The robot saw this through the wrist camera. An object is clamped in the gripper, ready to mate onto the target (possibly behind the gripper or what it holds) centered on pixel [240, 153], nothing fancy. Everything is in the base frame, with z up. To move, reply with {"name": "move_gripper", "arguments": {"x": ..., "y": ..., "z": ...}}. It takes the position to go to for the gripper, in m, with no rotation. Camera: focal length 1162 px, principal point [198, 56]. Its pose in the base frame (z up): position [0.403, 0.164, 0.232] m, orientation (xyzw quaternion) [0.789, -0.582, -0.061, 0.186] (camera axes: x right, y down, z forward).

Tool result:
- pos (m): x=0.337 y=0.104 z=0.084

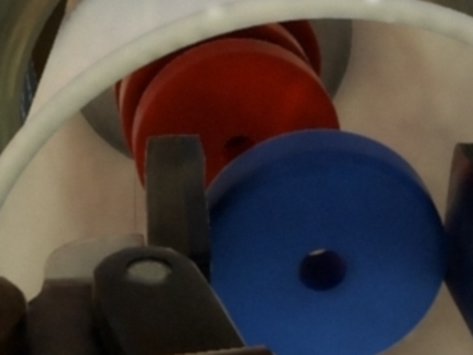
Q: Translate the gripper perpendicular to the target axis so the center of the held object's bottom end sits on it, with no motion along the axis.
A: {"name": "move_gripper", "arguments": {"x": 0.334, "y": 0.109, "z": 0.084}}
